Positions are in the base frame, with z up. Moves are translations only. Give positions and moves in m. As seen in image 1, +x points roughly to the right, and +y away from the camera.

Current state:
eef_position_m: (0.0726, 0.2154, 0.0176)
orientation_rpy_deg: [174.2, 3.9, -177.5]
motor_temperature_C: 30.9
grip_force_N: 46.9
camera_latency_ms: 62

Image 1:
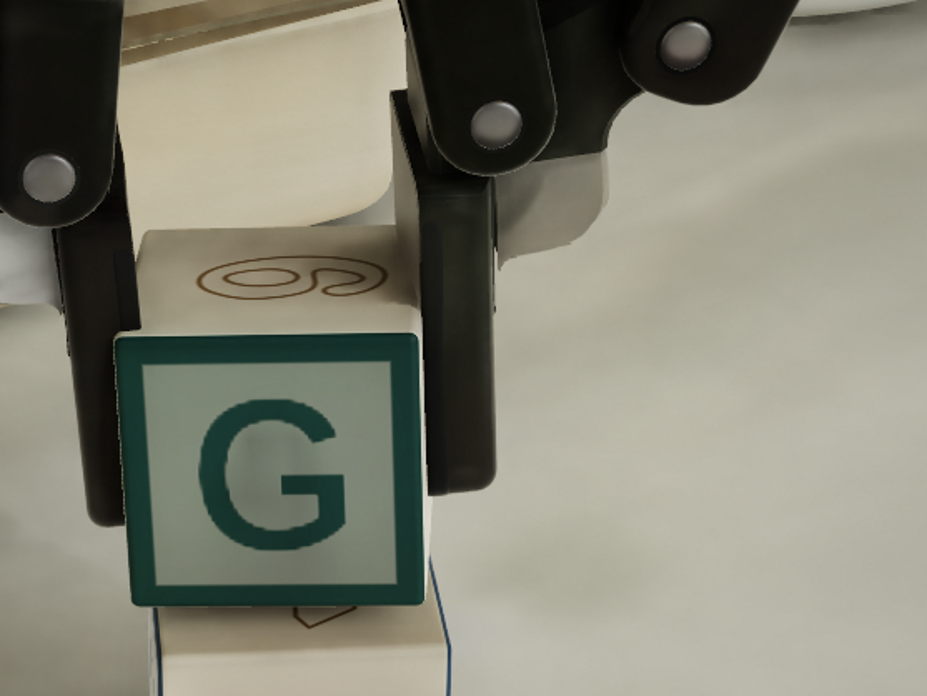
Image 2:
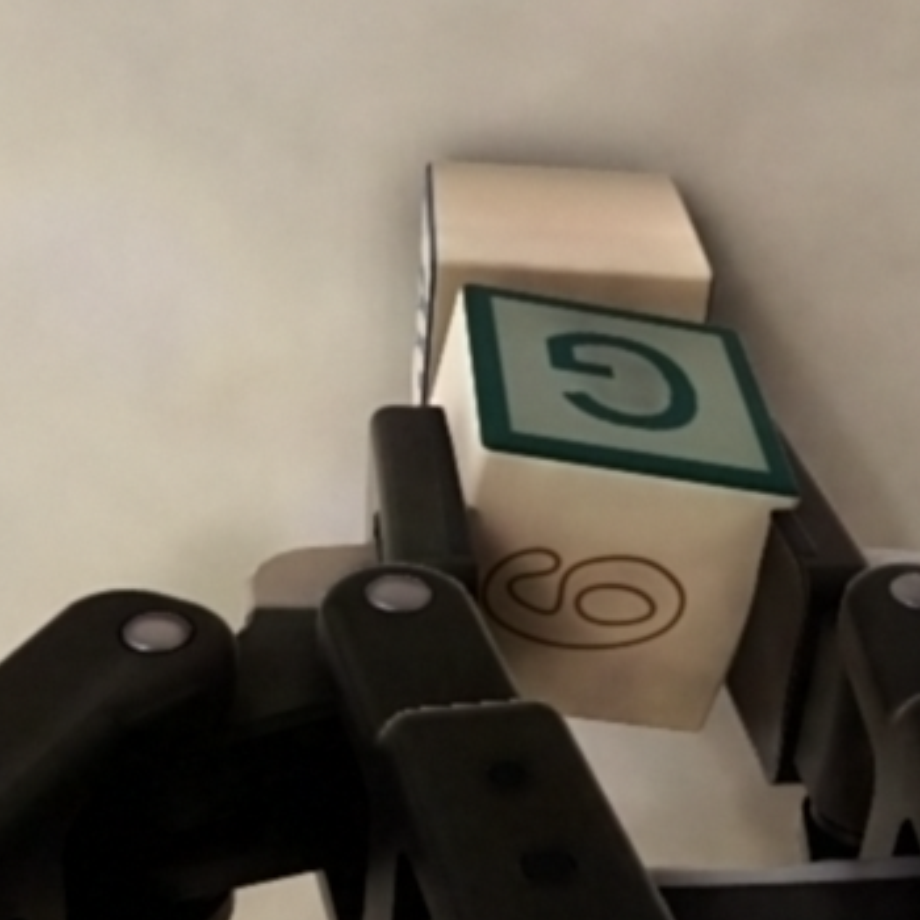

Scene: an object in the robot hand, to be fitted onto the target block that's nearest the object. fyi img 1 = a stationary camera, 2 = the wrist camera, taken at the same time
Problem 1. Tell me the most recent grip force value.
46.9 N

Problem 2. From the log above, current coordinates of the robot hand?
(0.0726, 0.2154, 0.0176)
